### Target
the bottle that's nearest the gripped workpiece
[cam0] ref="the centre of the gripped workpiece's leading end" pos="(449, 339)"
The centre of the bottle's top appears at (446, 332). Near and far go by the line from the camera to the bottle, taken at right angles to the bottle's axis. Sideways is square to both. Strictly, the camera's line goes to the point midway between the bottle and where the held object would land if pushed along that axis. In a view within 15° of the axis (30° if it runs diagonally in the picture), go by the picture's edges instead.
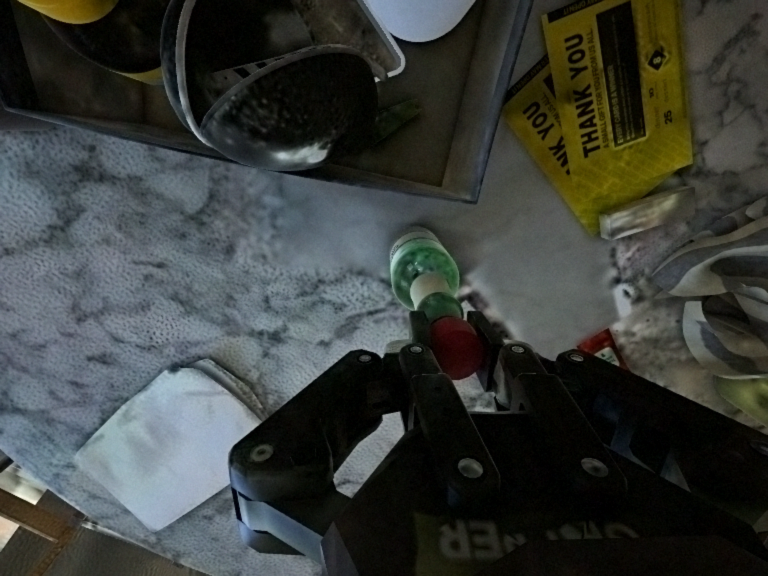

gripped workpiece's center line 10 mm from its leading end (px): (454, 350)
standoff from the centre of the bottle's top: 0.0115 m
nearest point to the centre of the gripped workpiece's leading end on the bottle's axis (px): (450, 343)
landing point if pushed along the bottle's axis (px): (445, 328)
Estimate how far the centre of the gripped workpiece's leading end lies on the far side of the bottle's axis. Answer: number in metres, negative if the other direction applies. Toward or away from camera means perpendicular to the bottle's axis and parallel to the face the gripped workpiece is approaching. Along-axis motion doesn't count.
-0.0018
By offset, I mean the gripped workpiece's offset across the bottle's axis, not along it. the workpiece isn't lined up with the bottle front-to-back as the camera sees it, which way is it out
forward, toward the camera
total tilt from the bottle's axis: 1 deg
